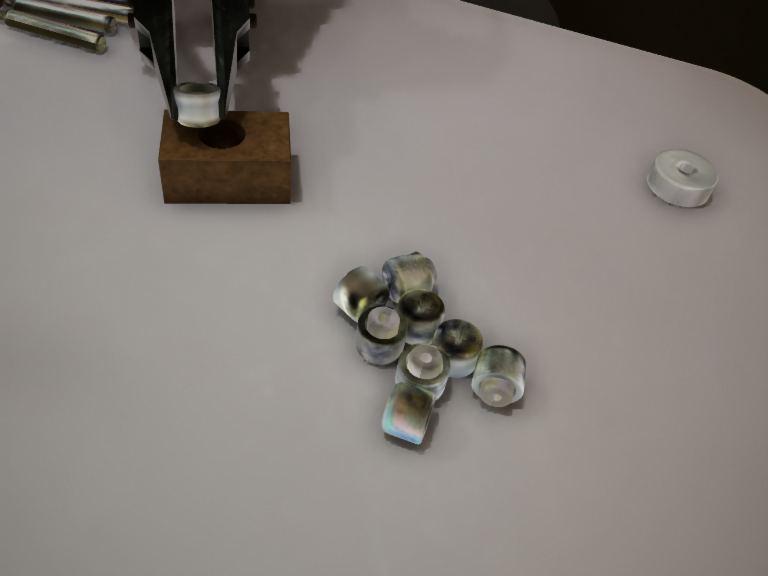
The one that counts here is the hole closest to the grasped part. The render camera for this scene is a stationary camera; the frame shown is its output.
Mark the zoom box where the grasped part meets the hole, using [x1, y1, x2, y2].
[130, 70, 280, 220]
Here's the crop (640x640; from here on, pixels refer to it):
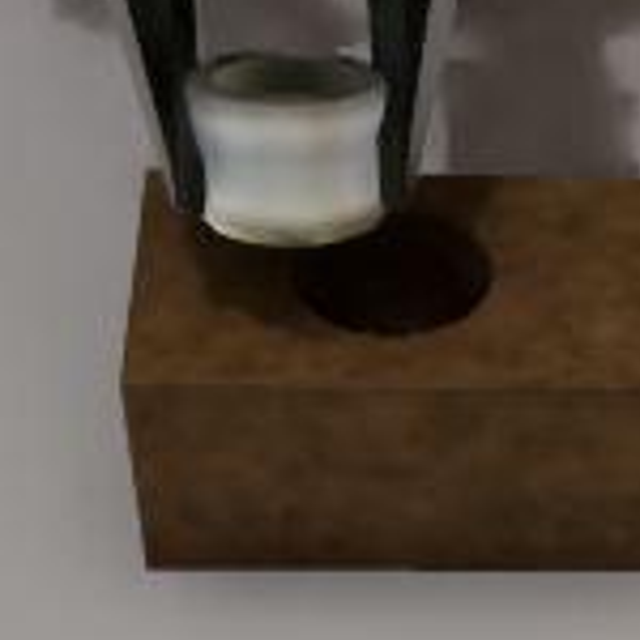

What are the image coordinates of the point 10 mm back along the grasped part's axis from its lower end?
[286, 97]

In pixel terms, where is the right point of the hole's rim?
[493, 268]

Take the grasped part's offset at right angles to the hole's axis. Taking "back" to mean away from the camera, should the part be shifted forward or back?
back

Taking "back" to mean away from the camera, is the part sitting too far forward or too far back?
too far forward

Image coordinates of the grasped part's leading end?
[295, 224]

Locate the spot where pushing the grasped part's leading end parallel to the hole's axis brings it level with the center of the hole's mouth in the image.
[301, 288]

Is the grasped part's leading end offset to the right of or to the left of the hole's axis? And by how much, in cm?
0.72 cm left

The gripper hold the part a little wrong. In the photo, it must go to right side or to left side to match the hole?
Right side

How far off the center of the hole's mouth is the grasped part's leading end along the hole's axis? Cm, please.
0.62 cm

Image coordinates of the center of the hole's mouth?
[392, 272]

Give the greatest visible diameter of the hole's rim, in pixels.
203

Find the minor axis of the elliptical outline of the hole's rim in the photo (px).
124

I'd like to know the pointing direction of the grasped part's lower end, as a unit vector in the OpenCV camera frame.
[-0.05, 0.86, 0.50]

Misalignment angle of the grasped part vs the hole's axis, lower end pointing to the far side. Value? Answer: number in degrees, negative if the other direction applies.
-19

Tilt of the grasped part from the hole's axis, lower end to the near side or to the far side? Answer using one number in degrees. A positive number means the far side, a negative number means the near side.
-19
